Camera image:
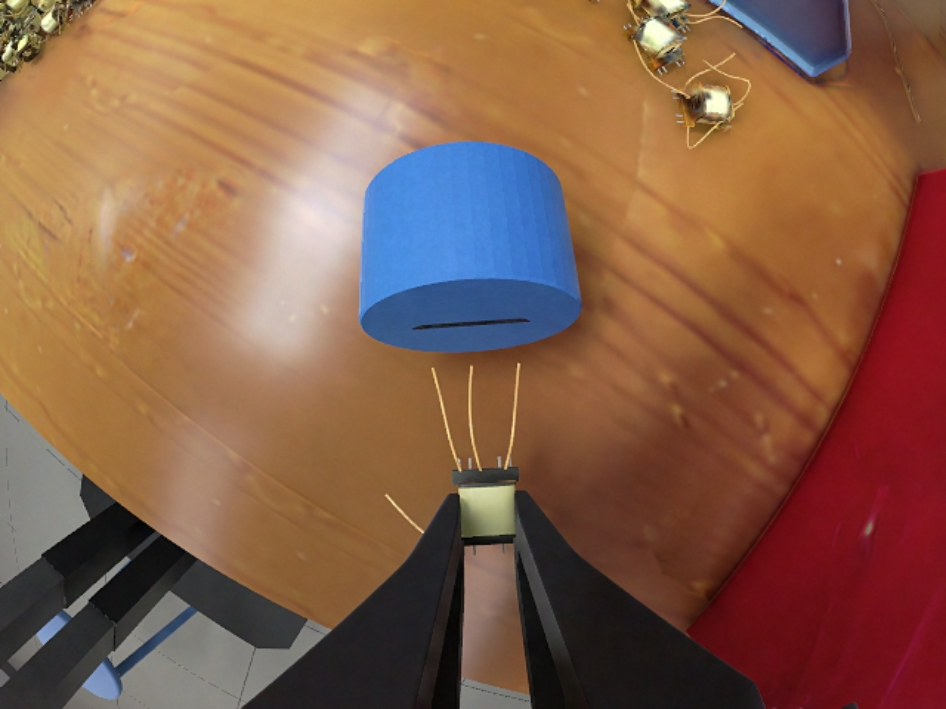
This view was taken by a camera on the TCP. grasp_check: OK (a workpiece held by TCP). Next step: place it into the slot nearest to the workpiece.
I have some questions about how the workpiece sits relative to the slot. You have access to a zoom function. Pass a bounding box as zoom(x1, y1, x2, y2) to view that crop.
zoom(290, 240, 640, 590)
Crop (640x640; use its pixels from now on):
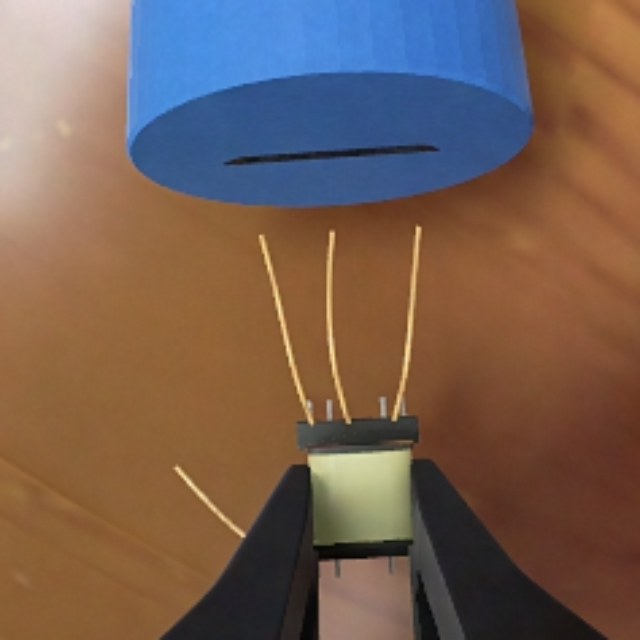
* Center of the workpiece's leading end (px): x=340, y=230
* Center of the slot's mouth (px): x=331, y=154
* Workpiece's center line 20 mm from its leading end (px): x=347, y=374
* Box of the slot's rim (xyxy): [241, 146, 422, 162]
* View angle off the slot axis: 72 deg
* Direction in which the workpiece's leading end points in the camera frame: [-0.05, -0.97, 0.24]
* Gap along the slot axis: 7.1 mm
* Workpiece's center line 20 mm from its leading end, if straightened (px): x=349, y=374
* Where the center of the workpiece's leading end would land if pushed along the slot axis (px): x=336, y=181
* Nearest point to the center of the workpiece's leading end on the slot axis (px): x=335, y=208

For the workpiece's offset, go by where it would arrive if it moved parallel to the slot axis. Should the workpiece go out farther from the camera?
No

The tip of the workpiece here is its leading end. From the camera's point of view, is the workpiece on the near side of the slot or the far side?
The far side.

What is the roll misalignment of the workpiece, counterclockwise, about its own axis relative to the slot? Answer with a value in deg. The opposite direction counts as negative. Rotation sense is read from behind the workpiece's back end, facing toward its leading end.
-1

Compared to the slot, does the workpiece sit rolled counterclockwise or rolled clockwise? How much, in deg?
Clockwise, 1 deg

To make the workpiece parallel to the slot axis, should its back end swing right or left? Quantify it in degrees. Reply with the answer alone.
Right, 1 deg

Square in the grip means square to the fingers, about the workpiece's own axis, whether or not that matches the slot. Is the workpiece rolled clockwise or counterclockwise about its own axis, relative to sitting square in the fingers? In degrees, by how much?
Clockwise, 1 deg

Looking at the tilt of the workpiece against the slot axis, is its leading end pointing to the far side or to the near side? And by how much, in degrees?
Near side, 1 deg
